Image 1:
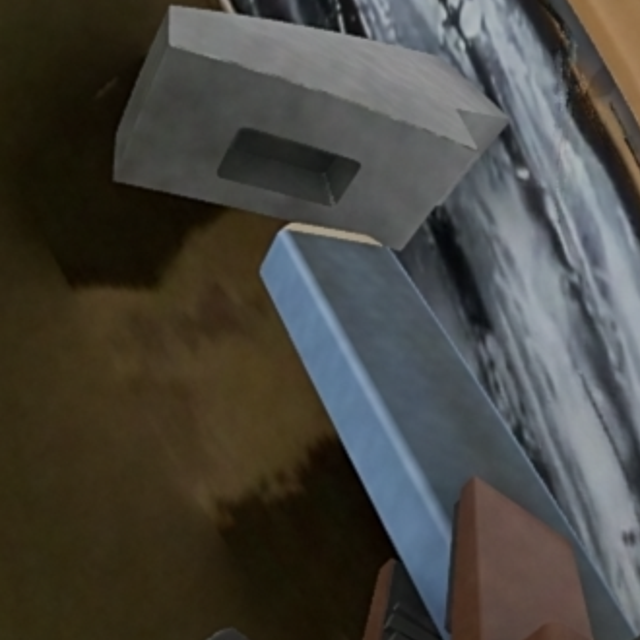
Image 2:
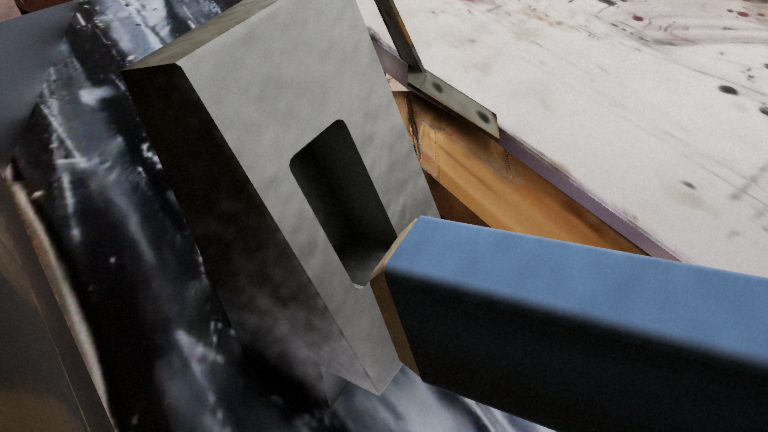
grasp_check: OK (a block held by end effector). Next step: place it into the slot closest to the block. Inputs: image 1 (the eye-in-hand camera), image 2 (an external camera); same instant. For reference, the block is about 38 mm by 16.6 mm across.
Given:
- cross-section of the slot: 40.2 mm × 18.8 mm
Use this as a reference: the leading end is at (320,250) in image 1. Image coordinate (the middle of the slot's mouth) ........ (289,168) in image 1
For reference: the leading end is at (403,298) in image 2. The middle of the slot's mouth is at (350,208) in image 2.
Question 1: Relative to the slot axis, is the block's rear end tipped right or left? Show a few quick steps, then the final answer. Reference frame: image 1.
Leading end at (320,250)
50 mm back along its center line: (390,370)
If it were straight, that would be at (355,384)
The difference has a component of 37.9 px right
At about 4.0 px/mm, that's 37.9 / 4.0 = 9.5 mm
Its rear end leans asin(9.5 / 50) = 11° that way, so its leading end points left
=> Right
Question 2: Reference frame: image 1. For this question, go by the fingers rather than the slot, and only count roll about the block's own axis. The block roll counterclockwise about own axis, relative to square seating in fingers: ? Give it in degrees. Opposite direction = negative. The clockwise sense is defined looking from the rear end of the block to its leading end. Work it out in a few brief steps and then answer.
Across its leading end, its midline runs from (309,270) to (332,229)
Square in the fingers, that would run from (306,270) to (335,230)
So it's rolled about 9° counterclockwise
=> 9
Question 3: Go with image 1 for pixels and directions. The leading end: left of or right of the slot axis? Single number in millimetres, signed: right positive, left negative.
3.1
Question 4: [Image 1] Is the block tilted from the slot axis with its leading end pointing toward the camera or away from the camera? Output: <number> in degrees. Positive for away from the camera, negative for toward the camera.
1
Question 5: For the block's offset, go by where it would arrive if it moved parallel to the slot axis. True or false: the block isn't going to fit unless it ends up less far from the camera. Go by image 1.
True
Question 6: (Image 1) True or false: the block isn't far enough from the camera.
False
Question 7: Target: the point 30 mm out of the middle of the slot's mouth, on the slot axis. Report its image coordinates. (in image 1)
(305,233)
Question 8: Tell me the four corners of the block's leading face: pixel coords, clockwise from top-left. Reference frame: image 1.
(284,221), (376,237), (353,276), (262,264)
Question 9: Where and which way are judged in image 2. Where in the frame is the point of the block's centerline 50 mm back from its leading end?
(660,370)
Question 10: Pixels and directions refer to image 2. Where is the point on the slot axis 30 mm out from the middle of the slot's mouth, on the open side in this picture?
(451,226)
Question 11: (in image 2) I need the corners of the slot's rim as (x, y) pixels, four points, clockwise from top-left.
(285,161), (341,115), (401,244), (358,293)
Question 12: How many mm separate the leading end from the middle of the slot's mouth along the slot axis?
20.2 mm
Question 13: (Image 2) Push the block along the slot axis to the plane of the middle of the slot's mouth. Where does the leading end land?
(341,278)
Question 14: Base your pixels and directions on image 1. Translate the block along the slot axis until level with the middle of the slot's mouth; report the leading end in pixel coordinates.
(309,207)
